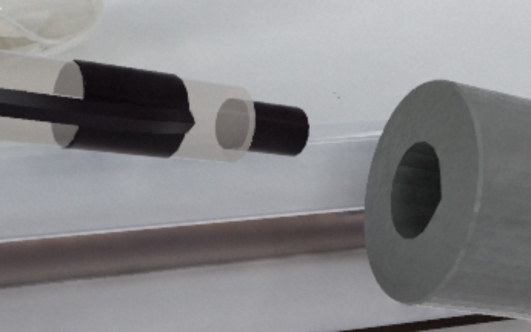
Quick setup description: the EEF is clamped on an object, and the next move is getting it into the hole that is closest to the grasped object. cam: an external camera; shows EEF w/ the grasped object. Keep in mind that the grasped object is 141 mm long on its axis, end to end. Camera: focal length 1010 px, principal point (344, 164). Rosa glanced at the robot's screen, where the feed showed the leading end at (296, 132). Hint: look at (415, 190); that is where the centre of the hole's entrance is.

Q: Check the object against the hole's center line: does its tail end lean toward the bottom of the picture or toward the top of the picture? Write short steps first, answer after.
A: Leading end at (296, 132)
30 mm back along its center line: (96, 107)
If it were straight, that would be at (85, 92)
The difference has a component of 13.8 px toward the bottom of the picture
At about 7.83 px/mm, that's 13.8 / 7.83 = 1.8 mm
Its tail end leans asin(1.8 / 30) = 3° that way, so its leading end points toward the top of the picture
Answer: down
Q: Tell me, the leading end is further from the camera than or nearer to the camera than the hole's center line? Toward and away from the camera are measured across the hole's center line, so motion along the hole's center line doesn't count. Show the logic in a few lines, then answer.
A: Leading end at (296, 132), hole at (415, 190)
Gap along the axis ≈ 19.7 mm
Pushed straight in, it lands at (415, 154)
Its miss has a component of 6.4 px further from the camera
Scale that way ≈ 3.22 px/mm
Offset = 6.4 / 3.22 = 2.0 mm
Answer: further
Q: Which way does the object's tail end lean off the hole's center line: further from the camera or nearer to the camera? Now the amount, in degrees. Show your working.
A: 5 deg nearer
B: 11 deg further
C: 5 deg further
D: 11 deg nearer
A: If it were straight, the object would be seen about 68° from end-on
It's seen about 57° from end-on
Its tail end leans 68 - 57 = 11° nearer to the camera, so its leading end points further from the camera
Answer: D
